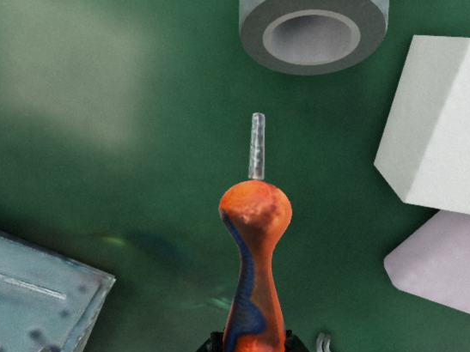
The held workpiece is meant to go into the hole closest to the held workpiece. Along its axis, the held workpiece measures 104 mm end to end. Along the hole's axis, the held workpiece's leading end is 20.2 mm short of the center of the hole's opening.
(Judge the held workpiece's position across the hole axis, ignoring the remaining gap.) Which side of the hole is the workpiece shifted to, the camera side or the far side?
The camera side, 6 mm.
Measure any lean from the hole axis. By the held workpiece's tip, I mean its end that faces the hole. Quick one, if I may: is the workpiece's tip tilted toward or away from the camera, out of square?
Toward
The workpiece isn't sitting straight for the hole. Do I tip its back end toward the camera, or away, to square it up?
Toward
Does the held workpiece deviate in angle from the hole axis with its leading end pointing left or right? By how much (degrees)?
1.0° right
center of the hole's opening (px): [310, 41]
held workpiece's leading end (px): [258, 113]
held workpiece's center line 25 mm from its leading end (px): [256, 211]
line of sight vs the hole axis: 61.1°
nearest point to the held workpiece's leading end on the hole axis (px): [307, 122]
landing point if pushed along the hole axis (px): [260, 26]
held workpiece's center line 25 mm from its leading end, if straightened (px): [256, 213]
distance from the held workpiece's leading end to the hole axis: 14 mm
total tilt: 9.9°
